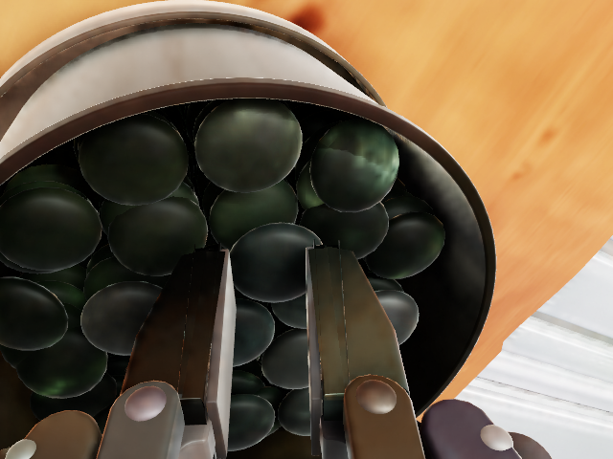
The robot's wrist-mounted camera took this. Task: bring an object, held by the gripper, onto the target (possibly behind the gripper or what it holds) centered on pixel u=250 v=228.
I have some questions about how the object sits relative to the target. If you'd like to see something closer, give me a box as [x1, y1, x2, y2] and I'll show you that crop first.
[140, 170, 310, 340]
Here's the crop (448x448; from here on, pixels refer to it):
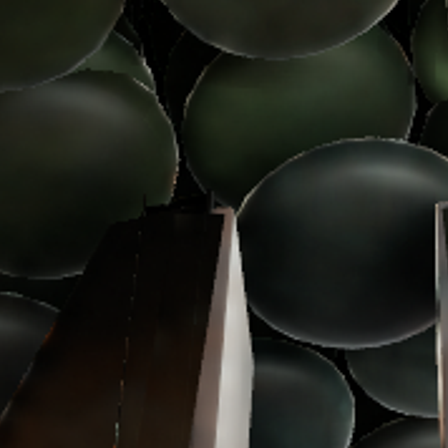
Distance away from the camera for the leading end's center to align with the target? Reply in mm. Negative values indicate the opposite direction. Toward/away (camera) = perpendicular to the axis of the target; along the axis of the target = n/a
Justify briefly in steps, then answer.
Leading end at (358, 230), target at (291, 152)
Gap along the axis ≈ 8.4 mm
Pushed straight on, it lands at (336, 168)
Its miss has a component of 29.5 px away from the camera
Scale that way ≈ 9.22 px/mm
Offset = 29.5 / 9.22 = 3.2 mm
Answer: -3.2
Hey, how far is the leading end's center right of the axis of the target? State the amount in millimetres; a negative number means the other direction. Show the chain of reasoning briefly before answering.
Leading end at (358, 230), target at (291, 152)
Gap along the axis ≈ 8.4 mm
Pushed straight on, it lands at (336, 168)
Its miss has a component of 37.6 px right
Scale that way ≈ 11.91 px/mm
Offset = 37.6 / 11.91 = 3.2 mm
Answer: 3.2
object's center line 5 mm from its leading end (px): (365, 272)
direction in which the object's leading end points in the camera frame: [-0.15, -0.62, 0.77]
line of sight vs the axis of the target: 39°
